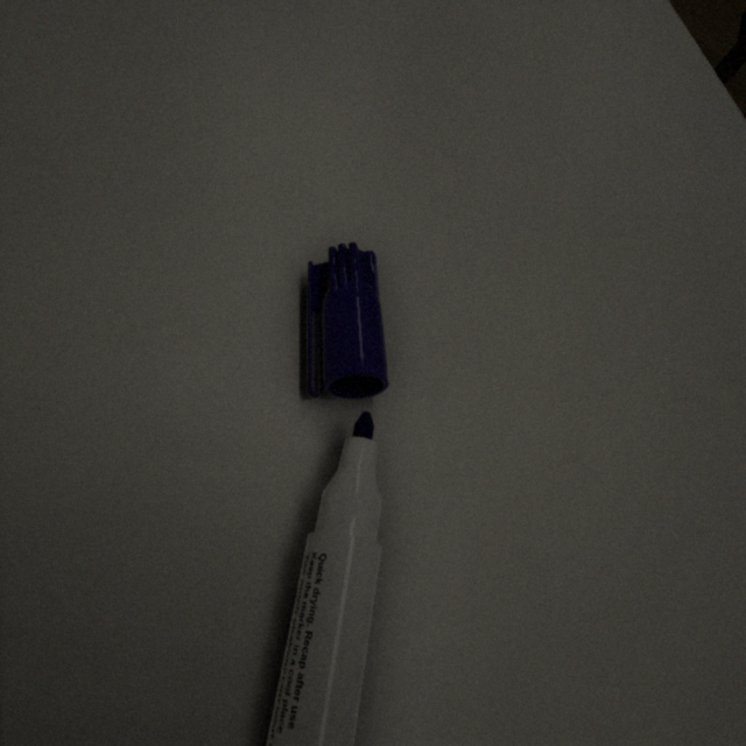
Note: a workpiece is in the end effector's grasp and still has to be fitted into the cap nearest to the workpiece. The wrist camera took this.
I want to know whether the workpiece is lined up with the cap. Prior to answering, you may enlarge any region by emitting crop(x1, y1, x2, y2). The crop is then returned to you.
crop(240, 280, 480, 520)
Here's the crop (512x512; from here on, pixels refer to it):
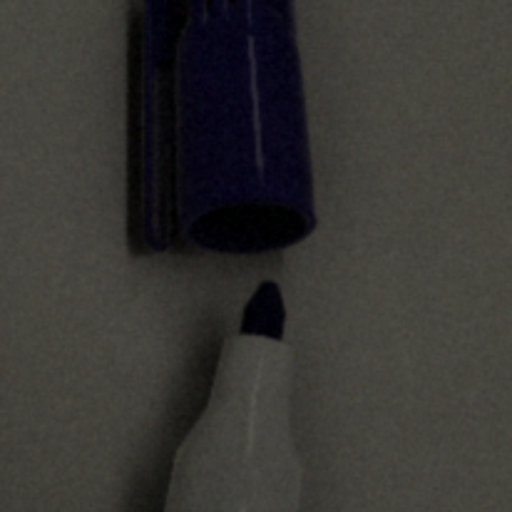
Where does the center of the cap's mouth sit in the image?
[248, 228]
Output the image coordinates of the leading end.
[270, 280]
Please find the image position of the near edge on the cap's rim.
[246, 203]
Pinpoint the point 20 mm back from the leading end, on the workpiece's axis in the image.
[238, 467]
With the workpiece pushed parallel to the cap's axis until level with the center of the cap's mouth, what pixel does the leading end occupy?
[265, 207]
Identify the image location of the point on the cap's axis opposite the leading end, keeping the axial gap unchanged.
[252, 300]
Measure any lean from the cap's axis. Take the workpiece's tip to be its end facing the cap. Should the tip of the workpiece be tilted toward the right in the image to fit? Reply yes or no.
no
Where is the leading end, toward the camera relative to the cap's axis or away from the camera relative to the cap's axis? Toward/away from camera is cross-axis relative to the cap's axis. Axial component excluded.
toward
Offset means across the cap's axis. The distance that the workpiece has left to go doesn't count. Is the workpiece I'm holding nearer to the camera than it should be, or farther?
It's nearer than it should be.
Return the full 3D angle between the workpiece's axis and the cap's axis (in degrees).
12.6°
